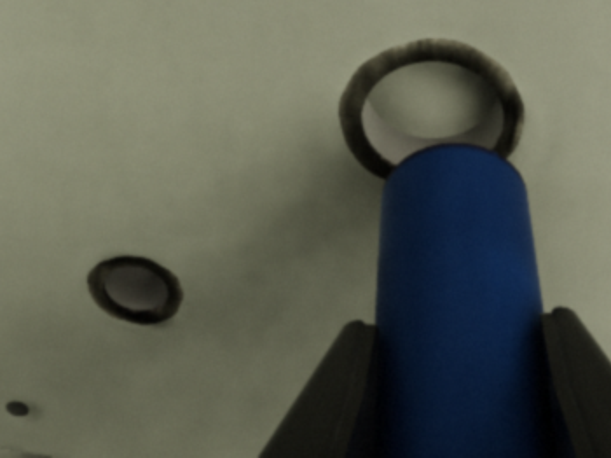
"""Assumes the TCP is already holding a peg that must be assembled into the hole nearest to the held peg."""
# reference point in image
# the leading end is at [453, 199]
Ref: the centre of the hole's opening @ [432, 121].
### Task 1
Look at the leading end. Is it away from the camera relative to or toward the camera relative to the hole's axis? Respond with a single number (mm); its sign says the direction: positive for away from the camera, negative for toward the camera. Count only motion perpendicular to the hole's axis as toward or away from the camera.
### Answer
-1.7

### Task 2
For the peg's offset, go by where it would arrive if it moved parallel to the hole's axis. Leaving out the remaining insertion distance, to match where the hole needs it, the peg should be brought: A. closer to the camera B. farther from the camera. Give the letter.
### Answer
B

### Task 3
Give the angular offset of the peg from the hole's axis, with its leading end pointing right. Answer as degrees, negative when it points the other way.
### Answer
-0.6

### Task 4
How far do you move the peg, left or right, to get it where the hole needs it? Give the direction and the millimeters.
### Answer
2.3 mm left

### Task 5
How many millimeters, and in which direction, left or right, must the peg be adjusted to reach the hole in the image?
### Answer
2.3 mm, left
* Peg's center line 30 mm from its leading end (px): [464, 431]
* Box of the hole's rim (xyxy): [361, 61, 504, 177]
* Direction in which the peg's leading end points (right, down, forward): [0.01, -0.51, 0.86]
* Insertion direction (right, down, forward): [0.02, -0.52, 0.85]
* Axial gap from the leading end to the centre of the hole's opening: 16.4 mm
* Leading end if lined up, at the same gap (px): [432, 211]
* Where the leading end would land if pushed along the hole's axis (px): [451, 109]
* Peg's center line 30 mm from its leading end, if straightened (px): [460, 436]
